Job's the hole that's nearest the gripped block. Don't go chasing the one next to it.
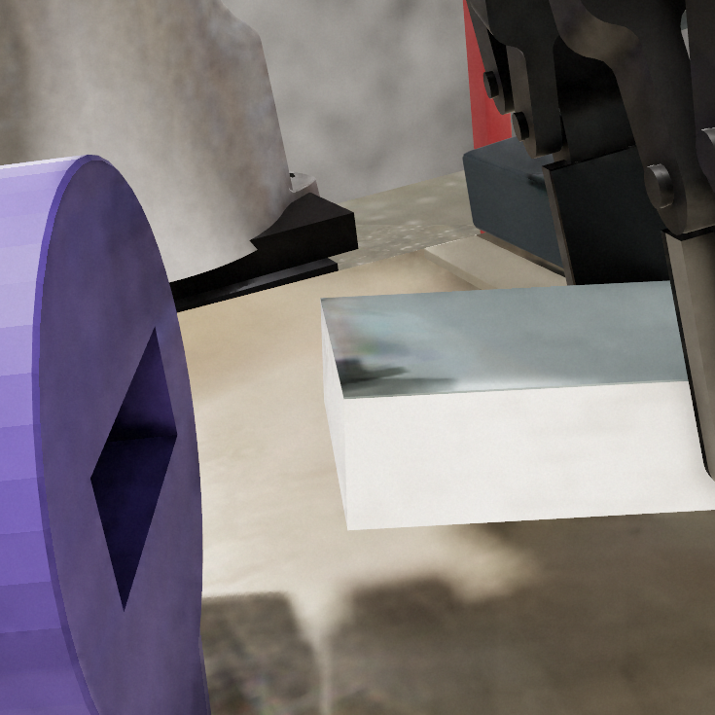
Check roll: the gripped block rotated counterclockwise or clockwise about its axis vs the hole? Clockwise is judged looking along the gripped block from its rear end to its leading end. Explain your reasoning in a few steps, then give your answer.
Across its leading end, its midline runs from (330, 340) to (334, 456)
Matched to the hole, that would run from (330, 342) to (333, 453)
So it's rolled about 6° clockwise
So: Clockwise
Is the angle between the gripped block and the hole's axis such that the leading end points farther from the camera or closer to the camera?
Closer
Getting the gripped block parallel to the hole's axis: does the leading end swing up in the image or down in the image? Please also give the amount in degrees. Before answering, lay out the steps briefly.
Leading end at (332, 399)
50 mm back along its center line: (656, 382)
If it were straight, that would be at (666, 363)
The difference has a component of 16.9 px down in the image
At about 6.63 px/mm, that's 16.9 / 6.63 = 2.5 mm
Its rear end leans asin(2.5 / 50) = 3° that way, so its leading end points up in the image
So: Down, 3 degrees
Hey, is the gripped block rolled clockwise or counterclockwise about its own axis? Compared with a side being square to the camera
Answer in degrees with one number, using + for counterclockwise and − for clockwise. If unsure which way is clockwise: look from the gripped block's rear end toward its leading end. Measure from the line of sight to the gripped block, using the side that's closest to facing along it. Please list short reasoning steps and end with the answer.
Across its leading end, its midline runs from (330, 340) to (334, 456)
Square to the camera, that would run from (329, 337) to (335, 460)
So it's rolled about 20° counterclockwise
So: 20
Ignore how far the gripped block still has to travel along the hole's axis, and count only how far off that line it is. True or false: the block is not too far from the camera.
True
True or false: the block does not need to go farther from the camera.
False
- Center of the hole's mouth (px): (141, 453)
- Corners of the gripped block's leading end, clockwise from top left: (320, 297), (343, 397), (347, 530), (324, 400)
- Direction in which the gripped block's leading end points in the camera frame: [-1.00, 0.05, -0.03]
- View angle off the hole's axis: 76 degrees
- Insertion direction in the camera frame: [-0.99, 0.11, 0.09]
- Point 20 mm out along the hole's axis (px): (259, 440)
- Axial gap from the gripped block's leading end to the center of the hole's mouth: 33.4 mm
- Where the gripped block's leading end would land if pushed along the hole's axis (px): (118, 421)
